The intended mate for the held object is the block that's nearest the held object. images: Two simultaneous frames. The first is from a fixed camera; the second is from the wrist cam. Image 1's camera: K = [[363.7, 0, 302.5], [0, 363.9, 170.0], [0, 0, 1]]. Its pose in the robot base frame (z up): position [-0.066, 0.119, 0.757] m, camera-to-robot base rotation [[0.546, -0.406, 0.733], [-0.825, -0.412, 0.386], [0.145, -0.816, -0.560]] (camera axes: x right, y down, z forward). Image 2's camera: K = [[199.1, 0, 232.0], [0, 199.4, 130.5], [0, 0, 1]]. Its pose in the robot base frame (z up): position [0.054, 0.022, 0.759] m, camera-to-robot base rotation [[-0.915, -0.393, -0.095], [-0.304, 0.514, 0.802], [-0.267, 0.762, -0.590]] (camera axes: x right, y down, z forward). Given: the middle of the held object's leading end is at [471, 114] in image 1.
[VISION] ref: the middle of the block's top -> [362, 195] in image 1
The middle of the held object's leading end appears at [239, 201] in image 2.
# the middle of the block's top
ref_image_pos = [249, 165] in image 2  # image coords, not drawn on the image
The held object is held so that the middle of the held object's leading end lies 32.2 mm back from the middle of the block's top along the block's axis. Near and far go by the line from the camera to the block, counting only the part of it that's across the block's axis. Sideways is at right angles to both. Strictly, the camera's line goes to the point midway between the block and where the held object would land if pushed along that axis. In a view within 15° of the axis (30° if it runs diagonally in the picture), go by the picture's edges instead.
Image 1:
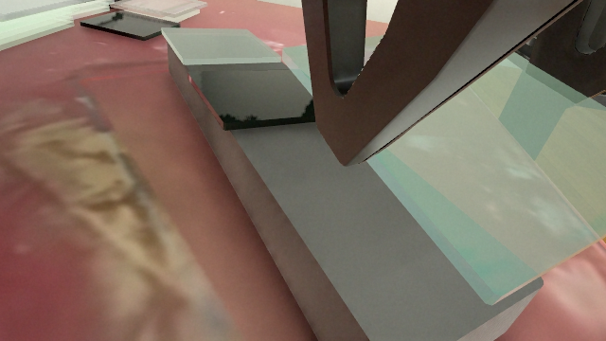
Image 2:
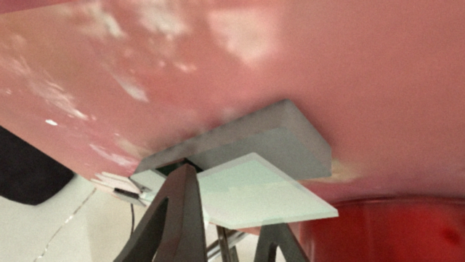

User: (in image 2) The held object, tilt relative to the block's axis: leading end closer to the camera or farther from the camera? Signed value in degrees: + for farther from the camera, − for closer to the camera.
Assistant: +1

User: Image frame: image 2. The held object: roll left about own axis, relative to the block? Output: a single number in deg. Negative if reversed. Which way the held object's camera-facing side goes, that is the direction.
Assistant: 0

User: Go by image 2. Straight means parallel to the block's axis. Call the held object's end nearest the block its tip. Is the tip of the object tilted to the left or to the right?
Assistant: The tip is tilted to the left.

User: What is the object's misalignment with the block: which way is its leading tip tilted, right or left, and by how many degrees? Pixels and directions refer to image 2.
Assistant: Left, 10 degrees

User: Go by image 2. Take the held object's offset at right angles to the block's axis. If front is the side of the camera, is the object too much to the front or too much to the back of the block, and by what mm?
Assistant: Too much to the front, 19 mm.
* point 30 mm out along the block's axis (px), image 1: [390, 103]
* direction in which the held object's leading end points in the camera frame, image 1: [-0.11, 0.70, 0.70]
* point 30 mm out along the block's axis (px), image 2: [238, 208]
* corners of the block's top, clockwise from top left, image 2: [184, 157], [287, 123], [333, 176], [228, 187]
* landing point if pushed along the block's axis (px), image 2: [252, 151]
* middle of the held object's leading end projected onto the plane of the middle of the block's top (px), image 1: [427, 214]

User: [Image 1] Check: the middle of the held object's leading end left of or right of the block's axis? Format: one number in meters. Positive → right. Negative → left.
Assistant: +0.019

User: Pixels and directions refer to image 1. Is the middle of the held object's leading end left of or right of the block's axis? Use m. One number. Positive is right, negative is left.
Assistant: +0.019
